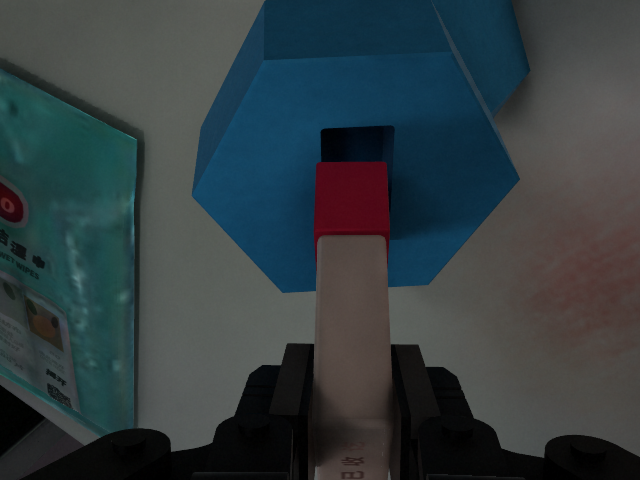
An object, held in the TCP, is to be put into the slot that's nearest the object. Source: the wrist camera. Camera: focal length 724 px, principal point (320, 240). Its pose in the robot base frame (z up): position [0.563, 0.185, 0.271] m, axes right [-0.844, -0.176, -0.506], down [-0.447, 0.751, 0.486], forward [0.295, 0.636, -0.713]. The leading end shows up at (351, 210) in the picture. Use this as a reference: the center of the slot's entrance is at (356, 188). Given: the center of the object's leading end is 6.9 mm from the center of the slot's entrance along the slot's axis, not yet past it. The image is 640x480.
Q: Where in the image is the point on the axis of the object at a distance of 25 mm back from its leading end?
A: (351, 293)
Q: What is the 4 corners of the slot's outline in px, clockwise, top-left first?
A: (320, 128), (394, 125), (388, 241), (323, 245)
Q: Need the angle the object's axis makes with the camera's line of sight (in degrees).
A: 49.6
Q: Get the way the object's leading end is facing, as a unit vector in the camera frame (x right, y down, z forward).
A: [0.02, -0.79, 0.62]
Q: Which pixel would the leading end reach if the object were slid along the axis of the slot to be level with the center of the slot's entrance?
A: (349, 194)
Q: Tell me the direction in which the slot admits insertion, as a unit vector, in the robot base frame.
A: [0.56, 0.00, -0.83]
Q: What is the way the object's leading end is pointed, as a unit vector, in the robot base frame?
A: [0.51, -0.20, -0.83]
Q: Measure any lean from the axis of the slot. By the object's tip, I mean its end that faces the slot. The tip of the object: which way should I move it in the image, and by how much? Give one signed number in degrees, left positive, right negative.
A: 5.7°
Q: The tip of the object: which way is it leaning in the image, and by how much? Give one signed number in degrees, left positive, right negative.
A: -5.7°
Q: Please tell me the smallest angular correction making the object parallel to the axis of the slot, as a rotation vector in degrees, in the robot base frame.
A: [10, -2, 7]
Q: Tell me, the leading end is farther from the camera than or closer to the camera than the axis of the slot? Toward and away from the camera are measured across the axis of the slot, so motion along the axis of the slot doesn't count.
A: farther
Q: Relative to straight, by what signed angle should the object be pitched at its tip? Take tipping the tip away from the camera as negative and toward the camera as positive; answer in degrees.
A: -10.4°
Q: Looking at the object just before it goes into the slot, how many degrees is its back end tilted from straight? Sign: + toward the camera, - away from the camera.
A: -10.4°
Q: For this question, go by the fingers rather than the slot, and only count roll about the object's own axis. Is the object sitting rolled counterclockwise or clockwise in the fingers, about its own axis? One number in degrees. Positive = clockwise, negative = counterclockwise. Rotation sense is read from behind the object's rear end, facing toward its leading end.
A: -0.5
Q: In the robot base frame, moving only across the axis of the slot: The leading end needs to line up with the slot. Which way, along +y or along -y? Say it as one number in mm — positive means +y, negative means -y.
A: -2.0
